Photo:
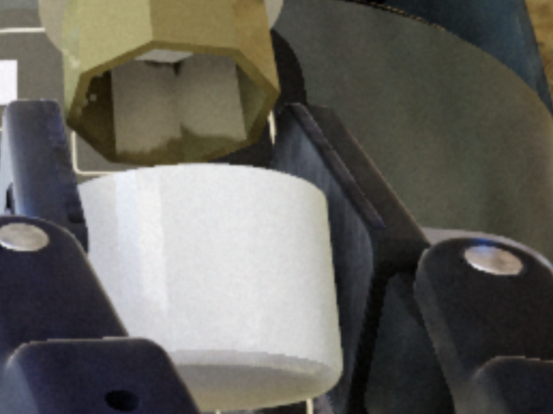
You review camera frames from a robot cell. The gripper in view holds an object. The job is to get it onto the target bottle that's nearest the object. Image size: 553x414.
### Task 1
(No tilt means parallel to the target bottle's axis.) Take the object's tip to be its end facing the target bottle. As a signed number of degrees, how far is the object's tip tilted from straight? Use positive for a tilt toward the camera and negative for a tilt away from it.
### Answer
+15°
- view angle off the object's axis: 71°
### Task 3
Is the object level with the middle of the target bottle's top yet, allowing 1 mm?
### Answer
no
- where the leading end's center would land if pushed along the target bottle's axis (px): (175, 121)
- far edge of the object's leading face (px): (189, 251)
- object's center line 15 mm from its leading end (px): (194, 342)
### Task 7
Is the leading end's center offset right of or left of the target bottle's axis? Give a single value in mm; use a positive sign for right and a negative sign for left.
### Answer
0
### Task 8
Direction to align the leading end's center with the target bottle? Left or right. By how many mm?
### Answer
0 mm
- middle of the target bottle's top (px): (171, 108)
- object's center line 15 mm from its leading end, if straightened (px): (196, 328)
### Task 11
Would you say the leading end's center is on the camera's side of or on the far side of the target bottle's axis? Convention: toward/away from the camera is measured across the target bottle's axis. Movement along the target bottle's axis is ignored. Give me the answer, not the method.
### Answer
far side
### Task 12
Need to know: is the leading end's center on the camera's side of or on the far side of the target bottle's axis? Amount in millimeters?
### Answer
far side, 3 mm
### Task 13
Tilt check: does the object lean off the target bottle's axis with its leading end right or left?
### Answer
right
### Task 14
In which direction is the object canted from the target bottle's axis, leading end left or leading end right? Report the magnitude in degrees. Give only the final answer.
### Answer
right, 2°
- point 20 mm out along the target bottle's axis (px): (185, 250)
